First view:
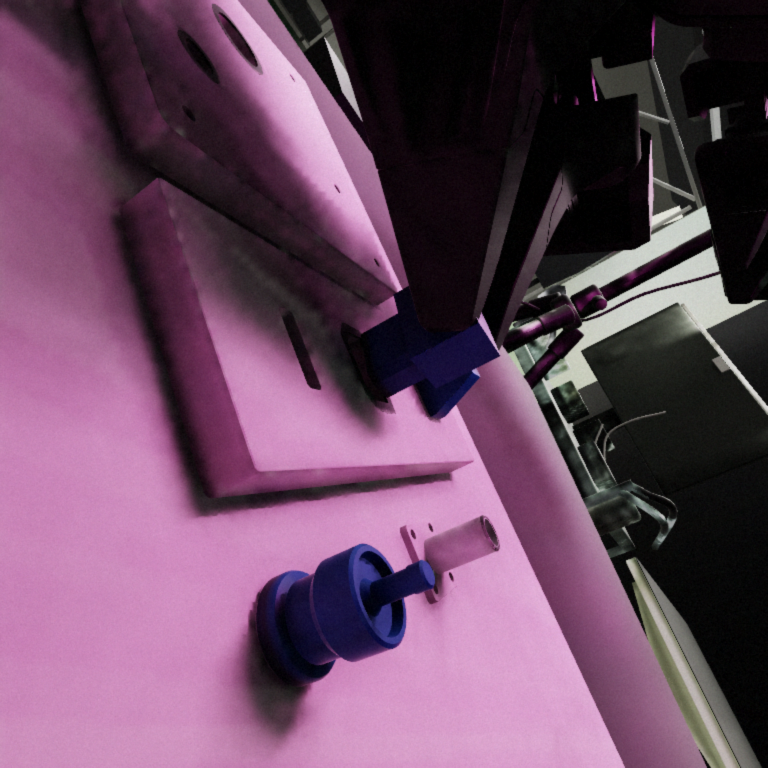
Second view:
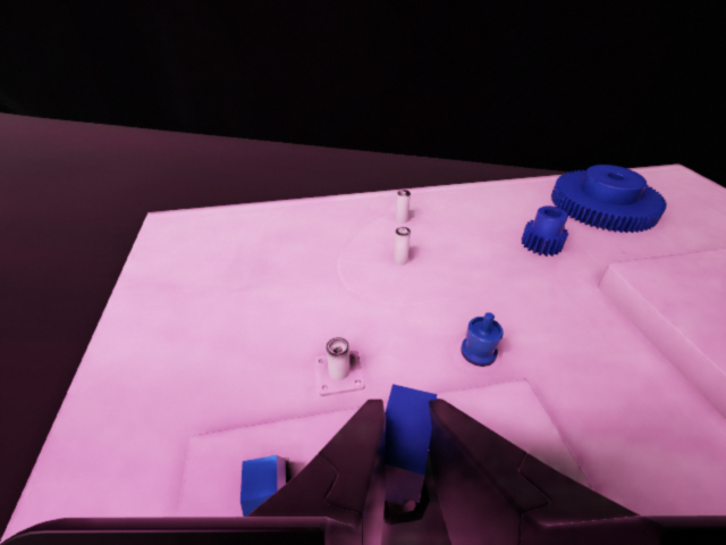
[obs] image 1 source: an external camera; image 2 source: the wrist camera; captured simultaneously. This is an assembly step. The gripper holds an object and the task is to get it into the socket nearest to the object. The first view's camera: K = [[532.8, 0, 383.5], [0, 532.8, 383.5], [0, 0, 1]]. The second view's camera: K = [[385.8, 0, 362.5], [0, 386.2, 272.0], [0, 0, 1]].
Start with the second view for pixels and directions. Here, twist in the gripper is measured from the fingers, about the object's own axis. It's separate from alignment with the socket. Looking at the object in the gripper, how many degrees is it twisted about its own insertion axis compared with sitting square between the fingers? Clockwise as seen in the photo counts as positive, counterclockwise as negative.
16°
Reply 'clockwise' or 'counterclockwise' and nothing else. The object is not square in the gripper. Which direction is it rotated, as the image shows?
clockwise
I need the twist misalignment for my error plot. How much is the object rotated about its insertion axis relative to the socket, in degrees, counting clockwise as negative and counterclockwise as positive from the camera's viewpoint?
-27°
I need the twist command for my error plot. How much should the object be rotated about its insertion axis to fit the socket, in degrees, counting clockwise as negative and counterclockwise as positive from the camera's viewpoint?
27°
